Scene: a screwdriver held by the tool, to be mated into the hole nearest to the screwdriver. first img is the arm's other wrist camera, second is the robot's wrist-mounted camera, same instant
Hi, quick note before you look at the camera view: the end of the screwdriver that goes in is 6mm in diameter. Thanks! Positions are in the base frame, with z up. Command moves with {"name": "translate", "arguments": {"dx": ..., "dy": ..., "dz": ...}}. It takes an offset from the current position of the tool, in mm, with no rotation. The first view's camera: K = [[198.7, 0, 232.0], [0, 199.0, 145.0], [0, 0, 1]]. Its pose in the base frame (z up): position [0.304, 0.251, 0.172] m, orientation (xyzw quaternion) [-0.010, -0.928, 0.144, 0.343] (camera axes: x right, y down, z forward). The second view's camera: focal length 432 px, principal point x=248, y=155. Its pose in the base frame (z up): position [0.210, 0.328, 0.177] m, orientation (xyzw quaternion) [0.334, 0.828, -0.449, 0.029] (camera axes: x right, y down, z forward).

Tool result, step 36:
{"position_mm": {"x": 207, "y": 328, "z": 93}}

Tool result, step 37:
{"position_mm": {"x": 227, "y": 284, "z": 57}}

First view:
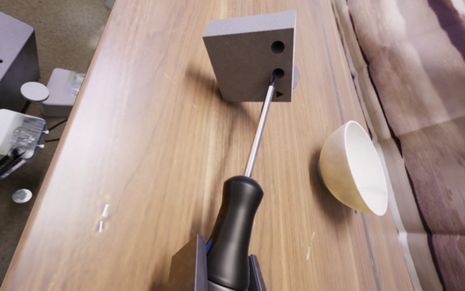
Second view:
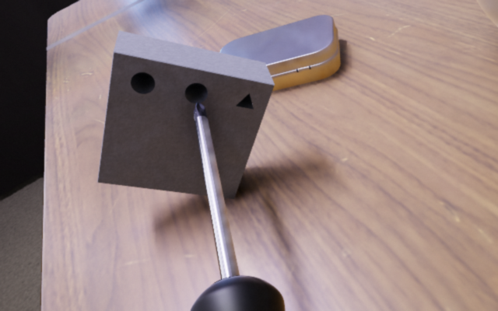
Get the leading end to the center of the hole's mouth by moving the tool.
{"name": "translate", "arguments": {"dx": -2, "dy": -2, "dz": 4}}
